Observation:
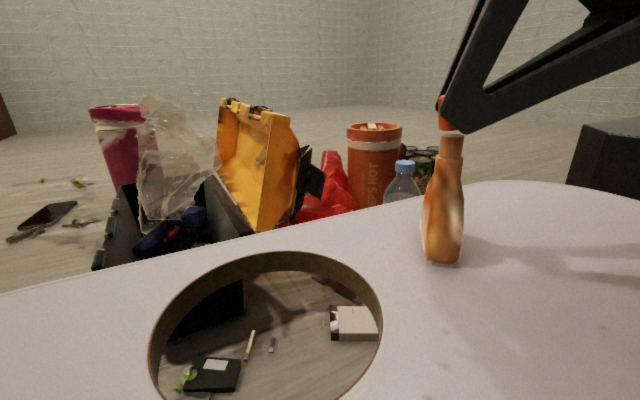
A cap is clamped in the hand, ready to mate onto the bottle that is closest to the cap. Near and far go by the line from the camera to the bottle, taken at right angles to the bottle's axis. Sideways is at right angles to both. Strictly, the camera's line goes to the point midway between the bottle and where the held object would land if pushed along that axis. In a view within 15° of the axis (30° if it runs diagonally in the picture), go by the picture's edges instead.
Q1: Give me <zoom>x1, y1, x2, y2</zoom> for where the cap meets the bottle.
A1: <zoom>410, 80, 510, 180</zoom>
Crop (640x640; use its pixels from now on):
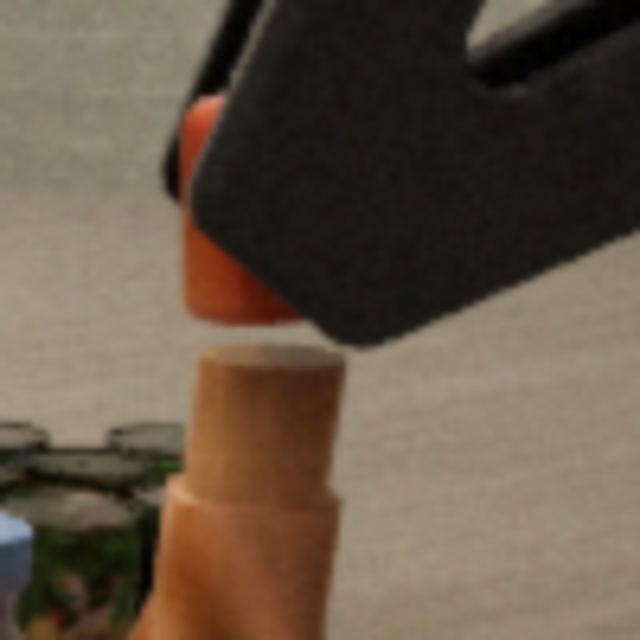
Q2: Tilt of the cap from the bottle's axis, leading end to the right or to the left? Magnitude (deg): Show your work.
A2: Leading end at (287, 307)
10 mm back along its center line: (286, 146)
If it were straight, that would be at (311, 144)
The difference has a component of 24.3 px to the left
At about 17.51 px/mm, that's 24.3 / 17.51 = 1.4 mm
Its top leans asin(1.4 / 10) = 8° that way, so its leading end points to the right
=> Right, 8°
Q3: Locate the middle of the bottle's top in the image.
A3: (272, 355)
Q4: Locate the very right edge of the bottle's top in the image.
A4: (349, 358)
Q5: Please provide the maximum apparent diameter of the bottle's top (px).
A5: 148 px
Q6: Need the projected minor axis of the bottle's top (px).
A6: 25 px
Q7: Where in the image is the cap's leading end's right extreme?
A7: (398, 297)
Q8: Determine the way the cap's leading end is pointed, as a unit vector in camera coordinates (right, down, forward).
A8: [0.17, 0.91, 0.36]
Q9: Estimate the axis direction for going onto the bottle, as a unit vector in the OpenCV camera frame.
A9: [0.03, 0.92, 0.38]
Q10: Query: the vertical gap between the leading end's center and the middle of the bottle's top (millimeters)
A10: 3.8 mm
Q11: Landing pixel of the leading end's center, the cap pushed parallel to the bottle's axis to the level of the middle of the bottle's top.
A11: (279, 367)
